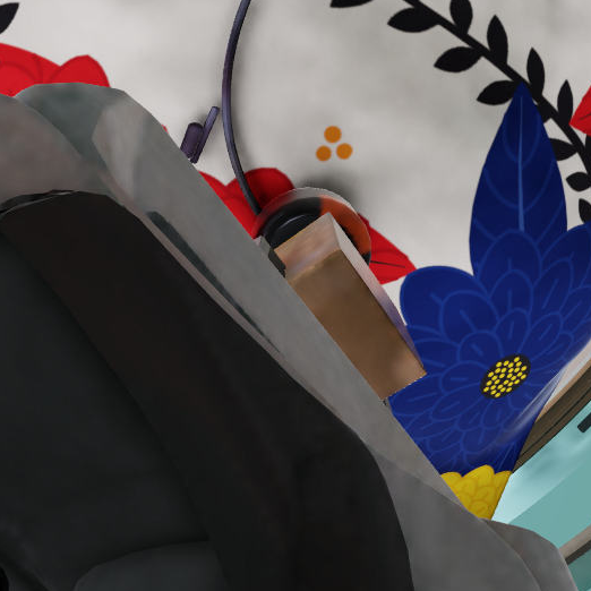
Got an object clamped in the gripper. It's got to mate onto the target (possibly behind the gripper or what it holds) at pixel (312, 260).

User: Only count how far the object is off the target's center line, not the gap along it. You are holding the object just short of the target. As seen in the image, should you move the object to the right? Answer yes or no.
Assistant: Yes
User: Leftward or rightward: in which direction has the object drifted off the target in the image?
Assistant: Leftward
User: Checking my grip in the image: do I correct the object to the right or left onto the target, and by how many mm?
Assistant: Right, 4.6 mm
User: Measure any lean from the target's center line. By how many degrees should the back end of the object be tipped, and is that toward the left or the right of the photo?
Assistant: 4°, toward the right.
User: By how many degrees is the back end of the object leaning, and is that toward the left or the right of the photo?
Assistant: 4°, toward the left.
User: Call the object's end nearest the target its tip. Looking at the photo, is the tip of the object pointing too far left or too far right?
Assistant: It's pointing too far right.
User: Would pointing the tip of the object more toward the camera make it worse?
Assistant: No
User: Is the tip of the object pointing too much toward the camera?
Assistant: No
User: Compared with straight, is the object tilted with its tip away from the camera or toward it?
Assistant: It's tilted with its tip away from the camera.
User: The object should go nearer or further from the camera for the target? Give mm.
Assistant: Nearer, 10.2 mm.
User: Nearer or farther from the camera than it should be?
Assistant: farther
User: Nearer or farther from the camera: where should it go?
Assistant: nearer
